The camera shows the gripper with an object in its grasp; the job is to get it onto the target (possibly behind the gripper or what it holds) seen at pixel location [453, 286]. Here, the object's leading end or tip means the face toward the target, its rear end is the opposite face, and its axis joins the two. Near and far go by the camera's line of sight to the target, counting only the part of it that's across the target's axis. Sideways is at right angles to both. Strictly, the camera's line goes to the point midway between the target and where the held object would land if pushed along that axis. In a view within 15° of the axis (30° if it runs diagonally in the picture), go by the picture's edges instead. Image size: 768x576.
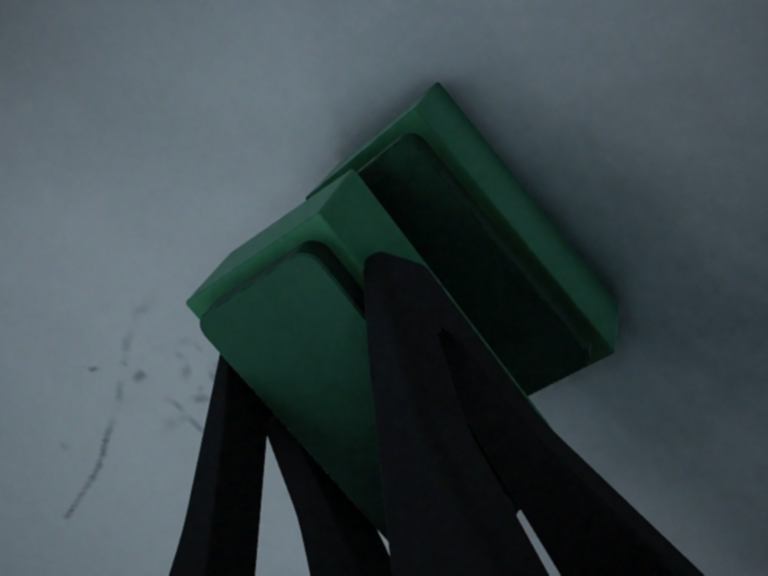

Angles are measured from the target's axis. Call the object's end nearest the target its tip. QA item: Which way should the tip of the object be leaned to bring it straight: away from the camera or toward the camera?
The tip should be leaned 2° toward the camera.
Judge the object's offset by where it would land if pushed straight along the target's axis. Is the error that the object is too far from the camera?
Yes
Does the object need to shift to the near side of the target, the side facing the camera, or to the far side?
near
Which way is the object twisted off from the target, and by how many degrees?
Clockwise, 4°
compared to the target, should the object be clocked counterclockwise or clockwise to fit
counterclockwise
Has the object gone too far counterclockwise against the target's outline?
No
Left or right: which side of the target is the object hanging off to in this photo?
left
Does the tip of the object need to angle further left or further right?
Further right
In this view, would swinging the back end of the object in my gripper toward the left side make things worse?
No
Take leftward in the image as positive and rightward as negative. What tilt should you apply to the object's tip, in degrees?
-3°
